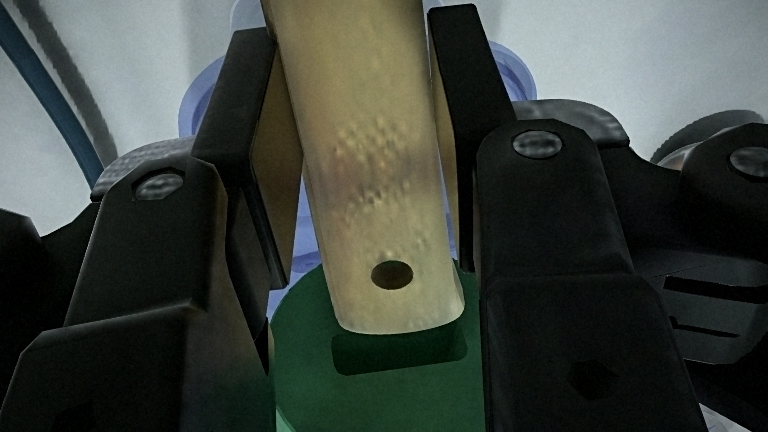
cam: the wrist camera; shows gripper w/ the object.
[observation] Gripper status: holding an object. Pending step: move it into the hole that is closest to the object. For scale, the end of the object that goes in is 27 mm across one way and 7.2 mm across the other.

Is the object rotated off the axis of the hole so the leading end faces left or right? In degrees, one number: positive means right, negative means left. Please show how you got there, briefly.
Leading end at (403, 323)
50 mm back along its center line: (371, 133)
If it were straight, that would be at (430, 152)
The difference has a component of 61.8 px left
At about 6.08 px/mm, that's 61.8 / 6.08 = 10.2 mm
Its back end leans asin(10.2 / 50) = 12° that way, so its leading end points right
Answer: 12
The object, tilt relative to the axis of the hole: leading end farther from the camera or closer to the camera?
Closer
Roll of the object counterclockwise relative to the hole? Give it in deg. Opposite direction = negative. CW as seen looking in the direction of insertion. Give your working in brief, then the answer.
Across its leading end, its midline runs from (362, 328) to (445, 319)
Matched to the hole, that would run from (362, 333) to (444, 314)
So it's rolled about 8° clockwise
Answer: -8
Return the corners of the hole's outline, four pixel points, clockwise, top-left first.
(329, 335), (458, 319), (471, 359), (335, 377)
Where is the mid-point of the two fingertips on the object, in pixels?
(361, 74)
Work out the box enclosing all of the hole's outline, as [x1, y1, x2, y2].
[329, 319, 471, 377]
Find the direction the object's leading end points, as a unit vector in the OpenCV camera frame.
[0.13, 0.74, 0.66]
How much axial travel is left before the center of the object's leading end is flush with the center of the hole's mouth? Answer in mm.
8.7 mm
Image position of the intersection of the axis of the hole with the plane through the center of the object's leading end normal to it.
(403, 325)
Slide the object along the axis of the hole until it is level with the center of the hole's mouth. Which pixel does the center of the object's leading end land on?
(400, 345)
